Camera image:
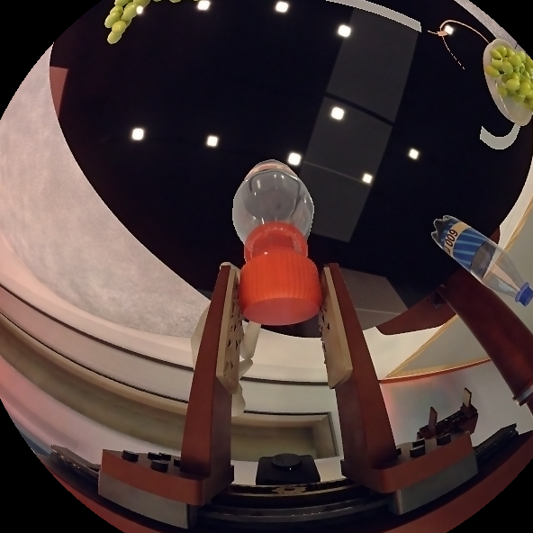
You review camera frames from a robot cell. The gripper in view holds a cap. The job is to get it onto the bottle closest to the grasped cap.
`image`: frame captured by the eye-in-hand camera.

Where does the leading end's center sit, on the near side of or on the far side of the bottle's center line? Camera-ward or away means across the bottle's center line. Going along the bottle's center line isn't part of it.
near side
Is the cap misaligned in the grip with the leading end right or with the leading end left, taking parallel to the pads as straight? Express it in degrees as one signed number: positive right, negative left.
-1
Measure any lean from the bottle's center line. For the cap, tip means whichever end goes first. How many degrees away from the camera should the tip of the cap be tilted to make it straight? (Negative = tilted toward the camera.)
25°
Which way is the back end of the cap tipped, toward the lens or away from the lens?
Away from the lens
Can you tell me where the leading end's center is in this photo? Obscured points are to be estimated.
[278, 275]
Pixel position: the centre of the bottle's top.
[277, 270]
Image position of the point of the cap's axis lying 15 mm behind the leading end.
[281, 311]
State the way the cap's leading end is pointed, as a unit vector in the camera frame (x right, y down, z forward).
[-0.07, -0.81, 0.58]
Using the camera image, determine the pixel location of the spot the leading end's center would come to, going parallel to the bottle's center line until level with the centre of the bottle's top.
[277, 265]
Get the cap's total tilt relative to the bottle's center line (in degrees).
25 degrees
